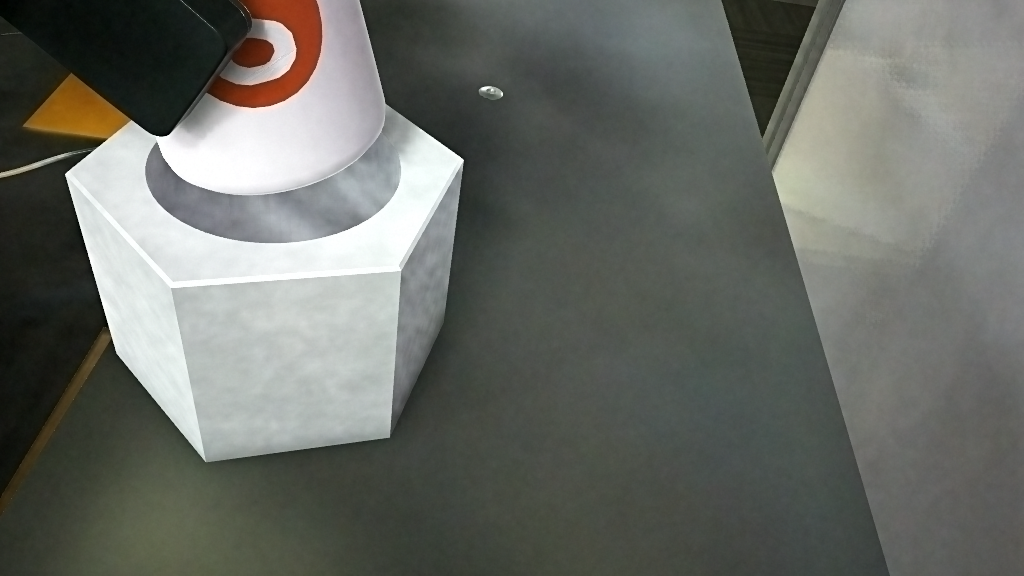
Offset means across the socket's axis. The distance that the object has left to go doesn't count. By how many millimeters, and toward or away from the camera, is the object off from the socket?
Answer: 0.6 mm away from the camera.
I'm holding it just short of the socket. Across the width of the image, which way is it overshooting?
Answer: To the right.
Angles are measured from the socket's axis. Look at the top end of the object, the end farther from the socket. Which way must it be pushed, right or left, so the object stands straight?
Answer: Right
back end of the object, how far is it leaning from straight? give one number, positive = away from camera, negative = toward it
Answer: +3°
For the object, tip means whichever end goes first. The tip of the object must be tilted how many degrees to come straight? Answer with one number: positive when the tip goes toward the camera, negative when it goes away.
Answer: -3°
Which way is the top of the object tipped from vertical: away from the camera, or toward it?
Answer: away
